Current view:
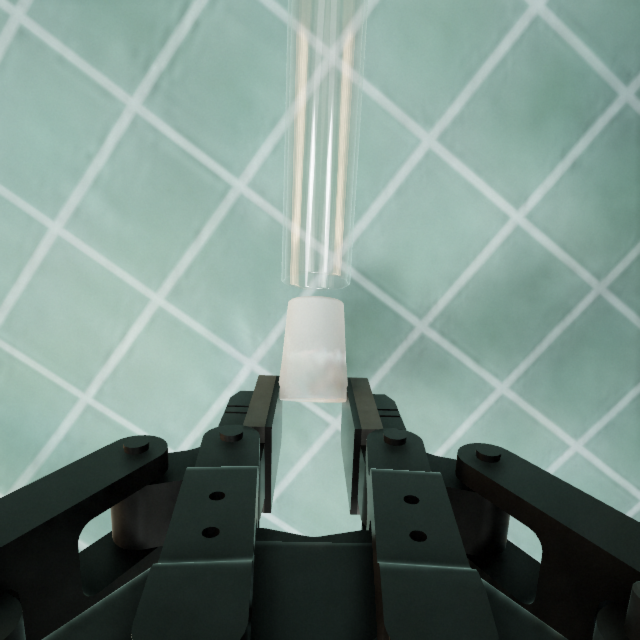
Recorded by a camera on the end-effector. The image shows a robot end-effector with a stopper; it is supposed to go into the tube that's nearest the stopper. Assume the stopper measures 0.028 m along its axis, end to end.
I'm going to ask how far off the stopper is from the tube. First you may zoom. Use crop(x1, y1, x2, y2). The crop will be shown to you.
crop(200, 240, 410, 450)
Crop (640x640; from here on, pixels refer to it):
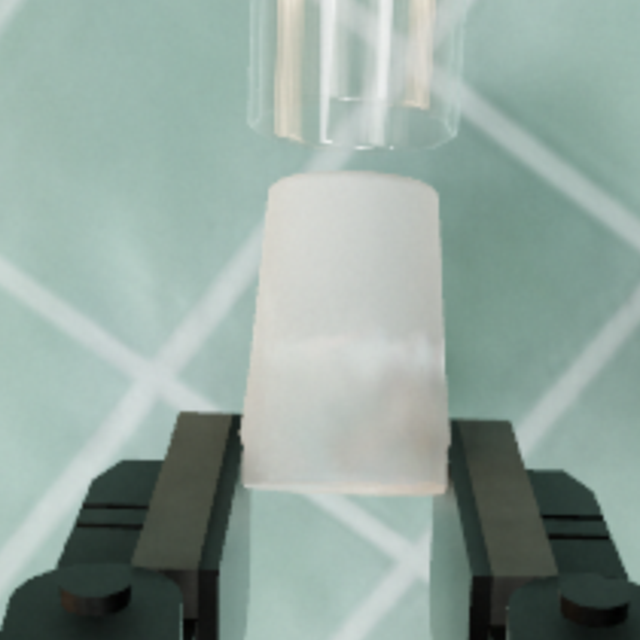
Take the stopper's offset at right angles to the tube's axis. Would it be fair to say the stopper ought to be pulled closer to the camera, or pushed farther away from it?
pushed
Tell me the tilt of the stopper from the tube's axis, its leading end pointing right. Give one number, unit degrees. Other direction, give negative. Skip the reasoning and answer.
-1
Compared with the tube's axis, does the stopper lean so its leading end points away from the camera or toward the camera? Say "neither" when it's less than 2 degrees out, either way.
away
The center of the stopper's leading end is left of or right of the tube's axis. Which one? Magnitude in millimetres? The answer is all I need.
right, 0.3 mm
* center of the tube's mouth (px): (352, 126)
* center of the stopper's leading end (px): (353, 188)
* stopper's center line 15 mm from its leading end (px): (348, 347)
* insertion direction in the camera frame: [0.04, -0.95, -0.31]
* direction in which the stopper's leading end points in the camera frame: [0.03, -0.98, 0.19]
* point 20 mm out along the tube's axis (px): (344, 324)
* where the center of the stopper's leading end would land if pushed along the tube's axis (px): (356, 134)
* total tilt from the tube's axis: 29 degrees
